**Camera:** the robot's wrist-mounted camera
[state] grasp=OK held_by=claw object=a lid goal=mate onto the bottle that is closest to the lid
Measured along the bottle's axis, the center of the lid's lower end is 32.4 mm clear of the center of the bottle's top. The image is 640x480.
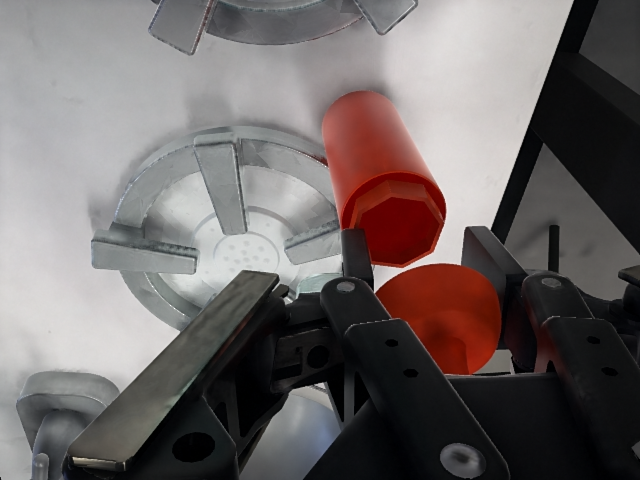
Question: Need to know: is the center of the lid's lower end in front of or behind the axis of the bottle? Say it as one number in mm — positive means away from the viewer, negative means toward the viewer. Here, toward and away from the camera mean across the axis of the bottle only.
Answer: 5
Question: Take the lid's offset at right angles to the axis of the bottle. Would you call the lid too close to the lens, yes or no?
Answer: No
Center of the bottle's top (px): [396, 232]
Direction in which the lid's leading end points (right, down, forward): [-0.03, -0.60, 0.80]
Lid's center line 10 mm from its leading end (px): [438, 341]
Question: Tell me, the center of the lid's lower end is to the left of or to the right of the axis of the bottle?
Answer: Right
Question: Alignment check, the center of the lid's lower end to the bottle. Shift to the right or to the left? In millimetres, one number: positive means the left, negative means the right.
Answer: 3
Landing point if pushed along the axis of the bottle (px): [410, 241]
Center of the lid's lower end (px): [430, 313]
